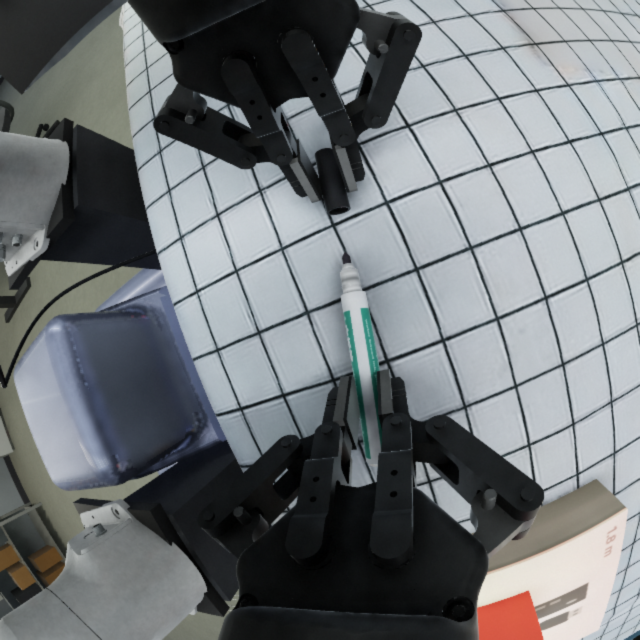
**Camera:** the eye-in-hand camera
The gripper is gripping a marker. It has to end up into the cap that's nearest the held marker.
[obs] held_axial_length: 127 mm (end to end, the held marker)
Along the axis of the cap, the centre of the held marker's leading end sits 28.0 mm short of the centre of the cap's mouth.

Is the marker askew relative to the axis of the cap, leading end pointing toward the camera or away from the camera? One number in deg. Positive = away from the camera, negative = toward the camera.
8

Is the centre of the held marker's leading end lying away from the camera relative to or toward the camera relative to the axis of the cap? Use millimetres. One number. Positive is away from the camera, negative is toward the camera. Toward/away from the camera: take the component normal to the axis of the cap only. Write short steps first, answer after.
Leading end at (345, 252), cap at (338, 210)
Gap along the axis ≈ 28.0 mm
Pushed straight in, it lands at (335, 209)
Its miss has a component of 2.5 px toward the camera
Scale that way ≈ 0.5 px/mm
Offset = 2.5 / 0.5 = 5.0 mm
Answer: -5.0

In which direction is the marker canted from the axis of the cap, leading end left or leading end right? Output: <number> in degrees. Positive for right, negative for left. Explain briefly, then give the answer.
Leading end at (345, 252)
50 mm back along its center line: (360, 334)
If it were straight, that would be at (362, 334)
The difference has a component of 2.0 px left
At about 1.71 px/mm, that's 2.0 / 1.71 = 1.2 mm
Its tail end leans asin(1.2 / 50) = 1° that way, so its leading end points right
Answer: 1

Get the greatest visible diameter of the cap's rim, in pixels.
19 px

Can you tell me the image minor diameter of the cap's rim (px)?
6 px

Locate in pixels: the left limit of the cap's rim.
(329, 213)

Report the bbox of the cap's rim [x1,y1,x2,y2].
[329, 207, 348, 214]

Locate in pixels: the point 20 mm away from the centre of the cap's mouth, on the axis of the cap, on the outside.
(345, 240)
